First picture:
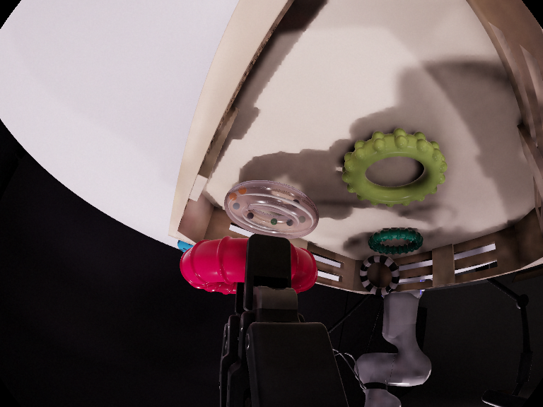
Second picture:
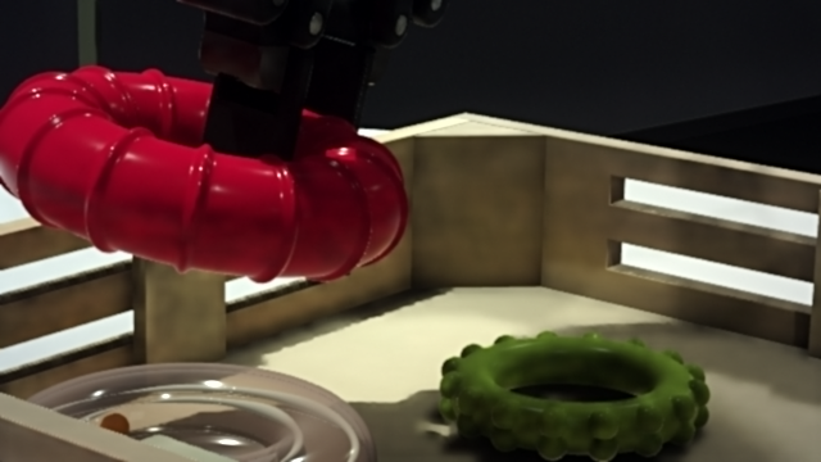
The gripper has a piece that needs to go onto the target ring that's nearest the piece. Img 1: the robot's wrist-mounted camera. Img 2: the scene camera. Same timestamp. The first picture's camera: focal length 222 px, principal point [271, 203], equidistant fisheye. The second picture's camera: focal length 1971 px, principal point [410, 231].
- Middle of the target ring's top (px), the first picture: [268, 224]
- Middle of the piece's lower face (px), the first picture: [250, 253]
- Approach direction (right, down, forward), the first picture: [0.21, -0.87, 0.45]
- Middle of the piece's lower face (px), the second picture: [190, 227]
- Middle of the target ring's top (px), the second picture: [181, 411]
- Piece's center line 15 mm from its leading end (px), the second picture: [203, 164]
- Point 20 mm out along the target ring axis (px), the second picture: [180, 324]
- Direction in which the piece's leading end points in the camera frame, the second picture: [-0.22, 0.94, 0.25]
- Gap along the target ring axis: 34.6 mm
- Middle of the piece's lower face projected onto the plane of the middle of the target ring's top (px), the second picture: [192, 372]
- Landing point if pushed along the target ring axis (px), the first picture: [260, 211]
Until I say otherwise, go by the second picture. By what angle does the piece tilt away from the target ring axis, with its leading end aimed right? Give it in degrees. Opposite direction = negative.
-12
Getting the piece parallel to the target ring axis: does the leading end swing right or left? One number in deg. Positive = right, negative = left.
12
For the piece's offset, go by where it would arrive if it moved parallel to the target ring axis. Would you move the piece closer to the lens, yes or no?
Yes
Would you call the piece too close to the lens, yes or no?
No
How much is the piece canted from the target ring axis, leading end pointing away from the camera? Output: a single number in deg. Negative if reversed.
1
